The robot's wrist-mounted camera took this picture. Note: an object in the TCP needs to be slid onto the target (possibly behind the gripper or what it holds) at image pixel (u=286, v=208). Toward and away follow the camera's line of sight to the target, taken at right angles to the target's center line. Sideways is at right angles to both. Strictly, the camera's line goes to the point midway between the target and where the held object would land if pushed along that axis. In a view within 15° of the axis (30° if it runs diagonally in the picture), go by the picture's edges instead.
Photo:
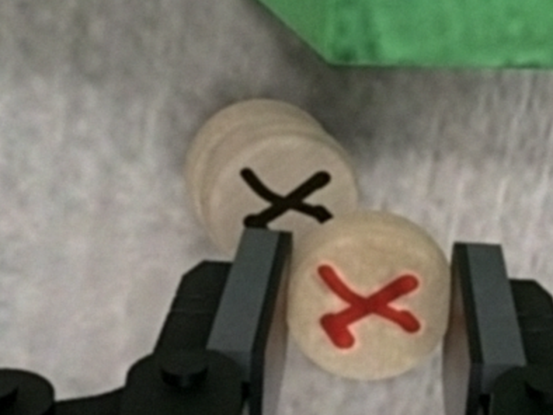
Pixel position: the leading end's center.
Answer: (370, 279)
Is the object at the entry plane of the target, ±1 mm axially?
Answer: No
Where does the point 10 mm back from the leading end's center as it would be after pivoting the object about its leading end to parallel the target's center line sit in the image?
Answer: (387, 306)
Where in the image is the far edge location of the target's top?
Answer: (322, 266)
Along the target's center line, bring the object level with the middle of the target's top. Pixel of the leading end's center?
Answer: (348, 245)
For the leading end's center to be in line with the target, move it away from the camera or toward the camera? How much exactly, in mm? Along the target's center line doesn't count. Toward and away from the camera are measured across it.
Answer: 11.1 mm toward
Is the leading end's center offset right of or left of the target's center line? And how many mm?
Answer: 5.2 mm right
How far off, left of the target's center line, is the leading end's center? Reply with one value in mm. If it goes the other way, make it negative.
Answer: -5.2
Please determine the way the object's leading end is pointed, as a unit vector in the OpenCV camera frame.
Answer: [-0.09, -0.33, 0.94]
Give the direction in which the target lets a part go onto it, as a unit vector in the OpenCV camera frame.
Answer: [-0.35, -0.29, 0.89]
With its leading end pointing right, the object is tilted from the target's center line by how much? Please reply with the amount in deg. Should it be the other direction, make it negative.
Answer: 15
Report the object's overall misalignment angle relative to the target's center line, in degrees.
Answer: 16
